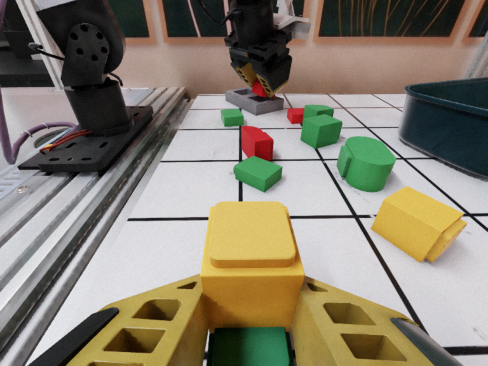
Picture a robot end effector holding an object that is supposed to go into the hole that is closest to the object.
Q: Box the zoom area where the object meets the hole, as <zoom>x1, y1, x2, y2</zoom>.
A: <zoom>220, 30, 320, 130</zoom>
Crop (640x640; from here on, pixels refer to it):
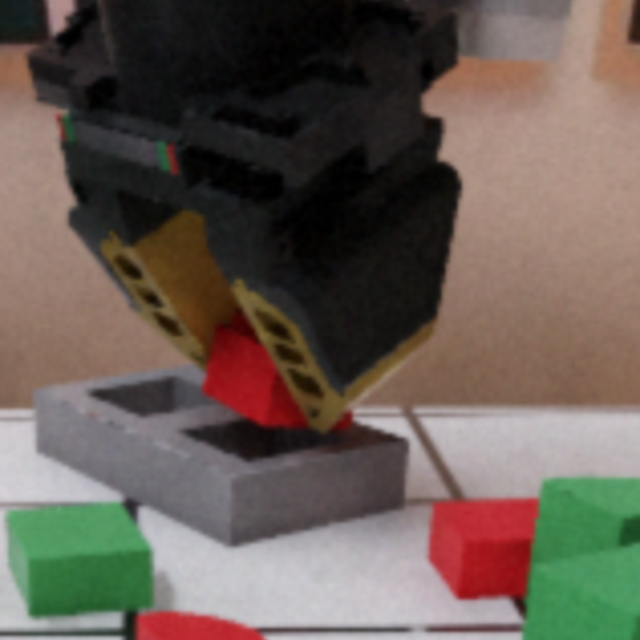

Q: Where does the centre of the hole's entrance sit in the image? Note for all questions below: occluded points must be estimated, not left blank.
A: (262,436)

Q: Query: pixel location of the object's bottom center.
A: (275,410)

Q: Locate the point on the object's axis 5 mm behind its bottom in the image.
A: (279,392)

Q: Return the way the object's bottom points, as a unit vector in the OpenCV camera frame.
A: [-0.18, 0.81, 0.56]

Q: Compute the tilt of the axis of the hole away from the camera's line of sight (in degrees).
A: 74.9

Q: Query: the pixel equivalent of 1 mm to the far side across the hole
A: 0.9

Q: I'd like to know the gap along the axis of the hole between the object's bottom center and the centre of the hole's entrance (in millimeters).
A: 8

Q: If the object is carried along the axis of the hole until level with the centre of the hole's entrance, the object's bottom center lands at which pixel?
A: (274,438)

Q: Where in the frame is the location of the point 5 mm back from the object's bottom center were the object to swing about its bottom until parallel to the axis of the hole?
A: (276,392)

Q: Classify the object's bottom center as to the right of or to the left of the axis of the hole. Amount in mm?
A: 3 mm right

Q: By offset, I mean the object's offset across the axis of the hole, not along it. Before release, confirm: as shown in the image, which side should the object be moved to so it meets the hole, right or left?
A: Left

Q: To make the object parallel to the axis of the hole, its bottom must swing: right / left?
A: right

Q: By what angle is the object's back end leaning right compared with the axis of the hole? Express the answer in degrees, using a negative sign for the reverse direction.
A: 10.4

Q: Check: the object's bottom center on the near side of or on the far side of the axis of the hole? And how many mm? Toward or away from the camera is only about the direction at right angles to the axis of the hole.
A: Hard to tell from this view: somewhere between 14 mm to the near side and 4 mm to the far side. I'd look again from closer, or from another side.
